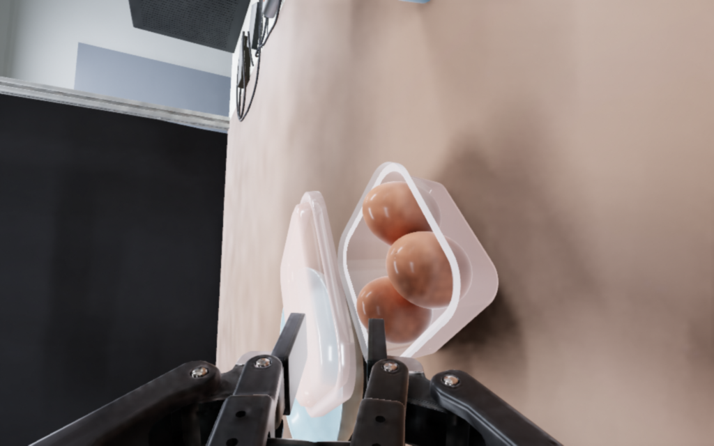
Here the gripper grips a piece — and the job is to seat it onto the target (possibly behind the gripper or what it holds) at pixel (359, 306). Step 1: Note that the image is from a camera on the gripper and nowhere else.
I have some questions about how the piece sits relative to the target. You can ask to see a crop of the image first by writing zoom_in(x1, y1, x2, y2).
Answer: zoom_in(140, 86, 500, 446)
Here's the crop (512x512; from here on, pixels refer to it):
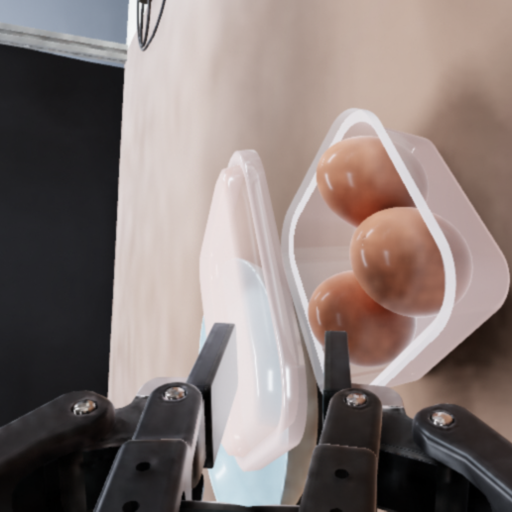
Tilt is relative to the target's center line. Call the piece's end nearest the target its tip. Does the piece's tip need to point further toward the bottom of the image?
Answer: Yes
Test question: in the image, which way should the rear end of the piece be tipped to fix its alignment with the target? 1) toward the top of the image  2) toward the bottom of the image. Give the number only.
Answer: 1
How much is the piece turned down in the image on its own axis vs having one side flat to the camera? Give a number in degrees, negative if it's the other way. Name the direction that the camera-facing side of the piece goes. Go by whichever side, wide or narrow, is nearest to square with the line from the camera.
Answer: -20
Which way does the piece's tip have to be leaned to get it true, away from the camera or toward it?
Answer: Away
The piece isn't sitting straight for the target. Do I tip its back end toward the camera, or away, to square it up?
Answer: Toward
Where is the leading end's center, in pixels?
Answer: (251, 311)
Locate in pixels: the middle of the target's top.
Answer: (312, 313)
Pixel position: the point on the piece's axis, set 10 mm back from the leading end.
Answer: (226, 314)
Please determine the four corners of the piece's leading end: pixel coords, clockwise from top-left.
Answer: (254, 123), (319, 430), (249, 476), (218, 253)
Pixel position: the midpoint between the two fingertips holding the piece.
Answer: (280, 359)
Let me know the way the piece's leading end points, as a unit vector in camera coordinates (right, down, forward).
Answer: [0.94, -0.03, 0.34]
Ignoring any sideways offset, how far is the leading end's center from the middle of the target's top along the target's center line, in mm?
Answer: 26.4 mm
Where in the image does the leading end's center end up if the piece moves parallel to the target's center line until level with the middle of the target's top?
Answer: (312, 308)
